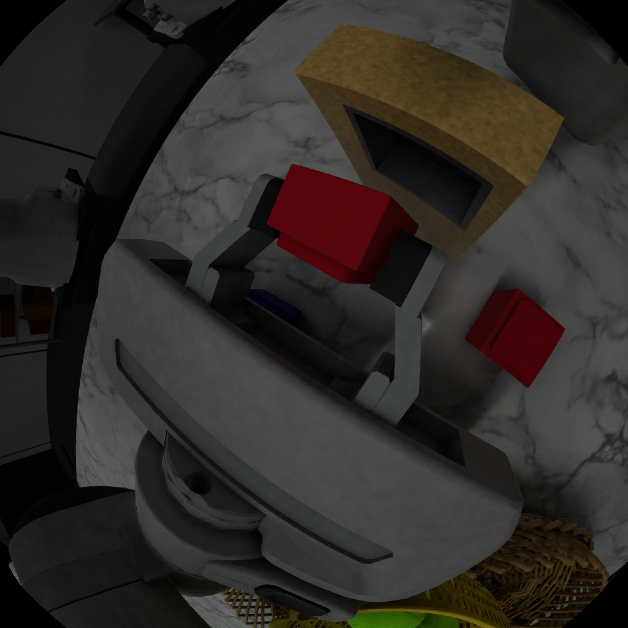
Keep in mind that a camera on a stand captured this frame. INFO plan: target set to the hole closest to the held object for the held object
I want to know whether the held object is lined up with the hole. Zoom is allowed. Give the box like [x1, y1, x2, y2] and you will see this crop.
[290, 50, 620, 380]
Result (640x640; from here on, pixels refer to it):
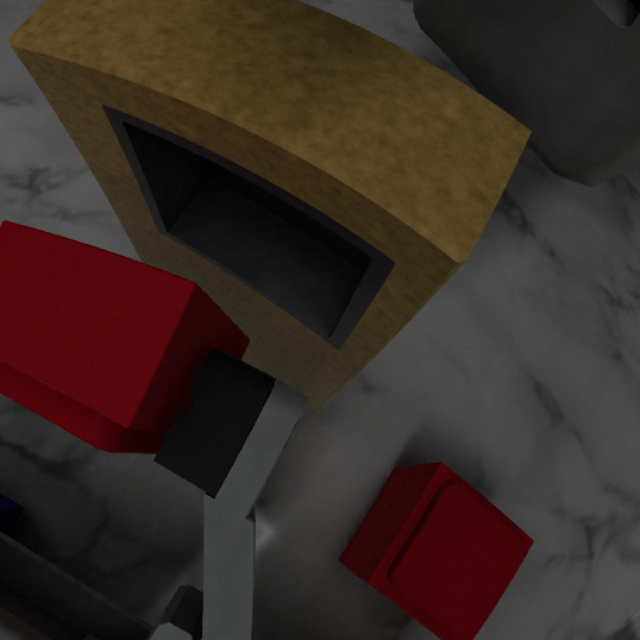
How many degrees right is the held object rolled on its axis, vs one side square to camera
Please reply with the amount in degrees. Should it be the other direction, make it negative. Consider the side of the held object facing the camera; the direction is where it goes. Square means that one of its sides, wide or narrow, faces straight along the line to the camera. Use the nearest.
-29
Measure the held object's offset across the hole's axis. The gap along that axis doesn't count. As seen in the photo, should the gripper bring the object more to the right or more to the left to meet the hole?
It should bring it more to the right.
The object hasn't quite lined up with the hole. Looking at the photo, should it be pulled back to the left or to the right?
It should be pulled back to the right.
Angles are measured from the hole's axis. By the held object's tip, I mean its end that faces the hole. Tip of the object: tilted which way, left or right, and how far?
11° to the left
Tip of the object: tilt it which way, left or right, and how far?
11° to the right
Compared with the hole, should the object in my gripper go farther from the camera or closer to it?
It should go closer to the camera.
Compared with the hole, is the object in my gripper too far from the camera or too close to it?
It's too far from the camera.
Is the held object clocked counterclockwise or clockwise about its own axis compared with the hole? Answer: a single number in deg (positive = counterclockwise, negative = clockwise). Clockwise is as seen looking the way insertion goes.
9
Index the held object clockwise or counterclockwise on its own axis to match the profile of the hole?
clockwise
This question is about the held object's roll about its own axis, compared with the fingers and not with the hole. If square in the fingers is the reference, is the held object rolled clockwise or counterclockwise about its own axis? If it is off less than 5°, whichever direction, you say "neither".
counterclockwise
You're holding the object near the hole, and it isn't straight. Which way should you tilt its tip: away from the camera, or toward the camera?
away
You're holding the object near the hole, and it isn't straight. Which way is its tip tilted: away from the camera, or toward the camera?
toward
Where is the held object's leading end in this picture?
[137, 279]
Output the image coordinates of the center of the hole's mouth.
[245, 238]
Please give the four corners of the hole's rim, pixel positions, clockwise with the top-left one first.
[121, 120], [372, 258], [329, 338], [166, 232]
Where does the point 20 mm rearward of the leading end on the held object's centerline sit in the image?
[85, 394]
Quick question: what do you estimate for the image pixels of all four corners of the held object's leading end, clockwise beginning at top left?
[1, 219], [197, 282], [251, 340], [102, 277]
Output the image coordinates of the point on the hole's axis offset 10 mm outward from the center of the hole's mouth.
[207, 290]
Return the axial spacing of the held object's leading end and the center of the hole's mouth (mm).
13.1 mm
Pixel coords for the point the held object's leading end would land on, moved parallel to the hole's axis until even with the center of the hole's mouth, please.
[185, 216]
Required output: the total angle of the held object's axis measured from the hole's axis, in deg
12°
